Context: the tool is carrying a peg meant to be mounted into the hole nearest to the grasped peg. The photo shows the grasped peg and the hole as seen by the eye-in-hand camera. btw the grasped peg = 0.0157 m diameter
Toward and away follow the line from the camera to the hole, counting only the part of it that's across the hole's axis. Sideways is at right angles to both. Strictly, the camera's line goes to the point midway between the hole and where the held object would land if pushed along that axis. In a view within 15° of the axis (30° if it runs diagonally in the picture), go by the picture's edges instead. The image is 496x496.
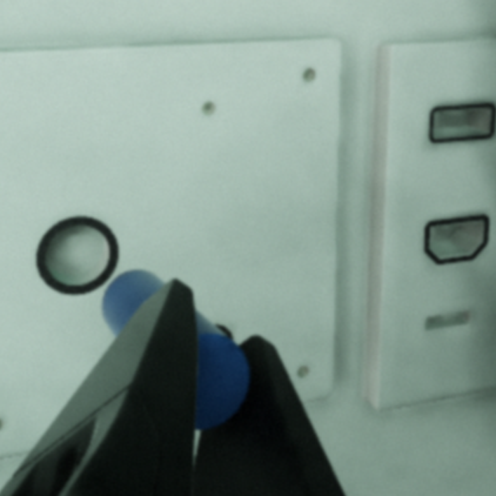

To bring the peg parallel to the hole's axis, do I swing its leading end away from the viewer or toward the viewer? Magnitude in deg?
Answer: toward, 8°

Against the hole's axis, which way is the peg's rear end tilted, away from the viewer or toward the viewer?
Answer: toward

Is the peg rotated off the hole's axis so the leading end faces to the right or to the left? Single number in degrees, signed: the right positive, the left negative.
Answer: -5

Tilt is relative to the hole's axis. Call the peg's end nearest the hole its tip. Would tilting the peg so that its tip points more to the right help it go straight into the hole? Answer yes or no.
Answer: yes

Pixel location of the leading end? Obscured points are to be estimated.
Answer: [135, 303]

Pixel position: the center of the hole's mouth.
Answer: [78, 256]

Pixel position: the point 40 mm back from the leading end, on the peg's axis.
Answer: [189, 363]

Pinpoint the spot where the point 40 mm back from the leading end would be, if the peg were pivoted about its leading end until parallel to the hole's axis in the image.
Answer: [184, 400]

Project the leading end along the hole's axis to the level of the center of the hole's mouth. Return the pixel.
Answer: [109, 252]

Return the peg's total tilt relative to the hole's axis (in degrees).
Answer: 9°
